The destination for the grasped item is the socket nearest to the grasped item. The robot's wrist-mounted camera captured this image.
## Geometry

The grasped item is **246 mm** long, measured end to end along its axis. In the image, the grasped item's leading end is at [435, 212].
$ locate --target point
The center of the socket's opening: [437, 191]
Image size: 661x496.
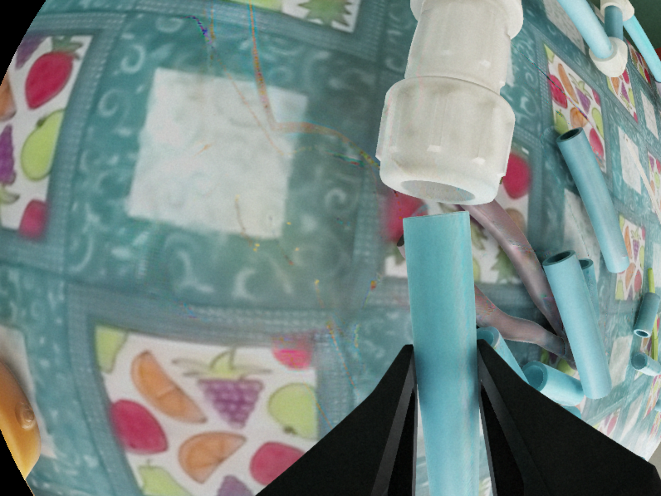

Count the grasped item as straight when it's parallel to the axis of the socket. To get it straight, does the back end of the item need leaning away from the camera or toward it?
Toward the camera
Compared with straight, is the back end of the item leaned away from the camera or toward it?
Away from the camera
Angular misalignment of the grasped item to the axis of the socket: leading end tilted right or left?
Left
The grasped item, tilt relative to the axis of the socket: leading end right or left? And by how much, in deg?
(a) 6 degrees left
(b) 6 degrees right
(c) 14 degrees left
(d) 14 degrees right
c
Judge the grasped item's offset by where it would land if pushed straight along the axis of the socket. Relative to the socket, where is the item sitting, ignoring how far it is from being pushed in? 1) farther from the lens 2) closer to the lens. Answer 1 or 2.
1
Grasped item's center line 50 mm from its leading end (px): [446, 361]
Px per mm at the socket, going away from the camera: 0.7
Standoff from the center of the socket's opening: 5.3 mm
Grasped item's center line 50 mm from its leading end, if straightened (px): [408, 366]
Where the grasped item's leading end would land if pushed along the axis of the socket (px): [438, 196]
